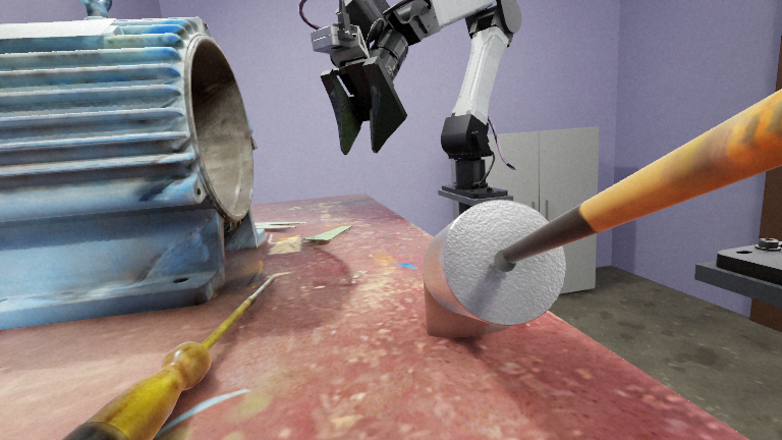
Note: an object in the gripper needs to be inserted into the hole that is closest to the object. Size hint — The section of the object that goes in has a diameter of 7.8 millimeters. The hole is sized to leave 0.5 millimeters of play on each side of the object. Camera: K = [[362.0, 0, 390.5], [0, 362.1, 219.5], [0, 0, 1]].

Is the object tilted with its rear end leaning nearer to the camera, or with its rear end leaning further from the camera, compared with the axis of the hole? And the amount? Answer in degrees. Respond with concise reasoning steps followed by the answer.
If it were straight, the object would be seen about 21° from end-on
It's seen about 26° from end-on
Its rear end leans 26 - 21 = 5° further from the camera, so its leading end points nearer to the camera
=> 5 degrees further
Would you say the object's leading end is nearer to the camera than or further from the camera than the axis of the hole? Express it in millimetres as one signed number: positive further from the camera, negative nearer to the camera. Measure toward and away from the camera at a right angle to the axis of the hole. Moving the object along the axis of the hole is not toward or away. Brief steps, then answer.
Leading end at (509, 255), hole at (505, 260)
Gap along the axis ≈ 3.8 mm
Pushed straight in, it lands at (505, 256)
Its miss has a component of 1.9 px further from the camera
Scale that way ≈ 2.49 px/mm
Offset = 1.9 / 2.49 = 0.8 mm
=> 0.8
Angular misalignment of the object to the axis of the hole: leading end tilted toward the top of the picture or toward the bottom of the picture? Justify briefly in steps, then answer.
Leading end at (509, 255)
50 mm back along its center line: (591, 216)
If it were straight, that would be at (585, 238)
The difference has a component of 19.4 px toward the top of the picture
At about 4.11 px/mm, that's 19.4 / 4.11 = 4.7 mm
Its rear end leans asin(4.7 / 50) = 5° that way, so its leading end points toward the bottom of the picture
=> Down
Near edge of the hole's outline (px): (494, 262)
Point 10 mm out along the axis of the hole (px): (515, 258)
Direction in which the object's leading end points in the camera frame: [-0.10, 0.28, 0.95]
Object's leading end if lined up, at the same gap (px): (508, 259)
